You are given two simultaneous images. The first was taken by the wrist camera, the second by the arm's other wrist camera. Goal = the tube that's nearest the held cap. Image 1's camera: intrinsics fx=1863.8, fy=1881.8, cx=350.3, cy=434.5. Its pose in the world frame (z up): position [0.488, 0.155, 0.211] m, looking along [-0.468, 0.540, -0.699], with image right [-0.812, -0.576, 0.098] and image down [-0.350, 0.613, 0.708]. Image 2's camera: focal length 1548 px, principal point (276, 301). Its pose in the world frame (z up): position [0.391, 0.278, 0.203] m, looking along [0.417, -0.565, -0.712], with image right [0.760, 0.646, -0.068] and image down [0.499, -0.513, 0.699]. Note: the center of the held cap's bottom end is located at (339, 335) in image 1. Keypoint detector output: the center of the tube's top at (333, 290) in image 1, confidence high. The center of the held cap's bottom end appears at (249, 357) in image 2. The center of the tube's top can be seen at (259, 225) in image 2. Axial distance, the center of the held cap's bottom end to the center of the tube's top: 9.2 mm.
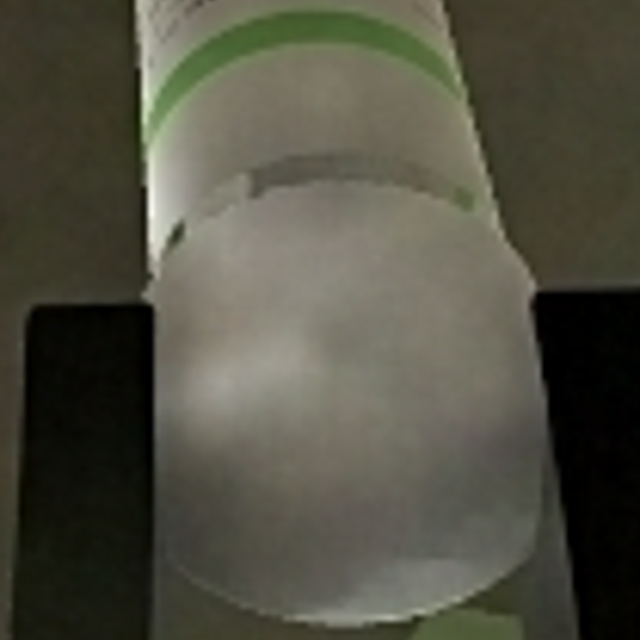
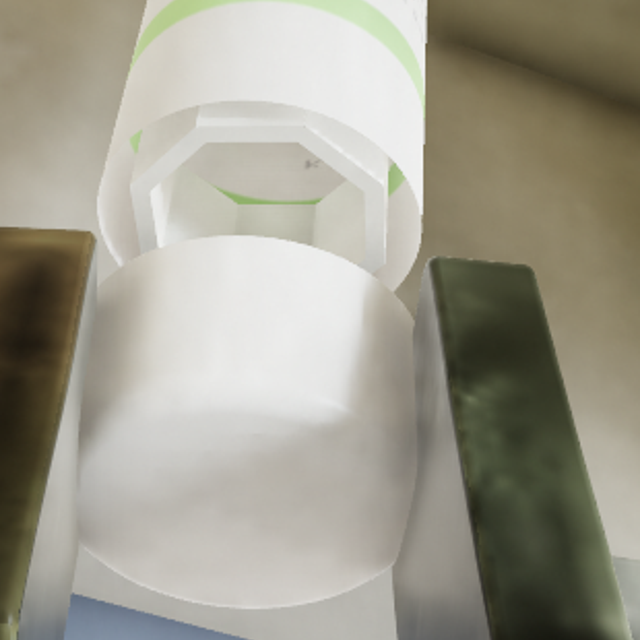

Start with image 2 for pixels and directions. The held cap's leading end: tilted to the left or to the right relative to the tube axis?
Left

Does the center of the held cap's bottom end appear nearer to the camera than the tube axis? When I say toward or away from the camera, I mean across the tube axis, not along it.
No

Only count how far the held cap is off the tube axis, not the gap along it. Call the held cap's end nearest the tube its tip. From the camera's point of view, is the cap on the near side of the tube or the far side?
The far side.

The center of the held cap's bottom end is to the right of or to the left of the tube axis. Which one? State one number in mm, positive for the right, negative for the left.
0

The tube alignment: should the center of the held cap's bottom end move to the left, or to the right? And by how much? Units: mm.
0 mm

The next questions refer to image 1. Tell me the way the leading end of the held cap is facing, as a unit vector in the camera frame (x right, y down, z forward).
[-0.07, -0.71, 0.70]

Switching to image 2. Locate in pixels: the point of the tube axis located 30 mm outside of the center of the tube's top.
(220, 560)

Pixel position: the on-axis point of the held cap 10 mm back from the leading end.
(241, 467)

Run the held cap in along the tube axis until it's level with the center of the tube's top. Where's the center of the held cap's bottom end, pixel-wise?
(259, 269)

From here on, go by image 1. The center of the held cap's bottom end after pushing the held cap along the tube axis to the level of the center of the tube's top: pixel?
(326, 239)
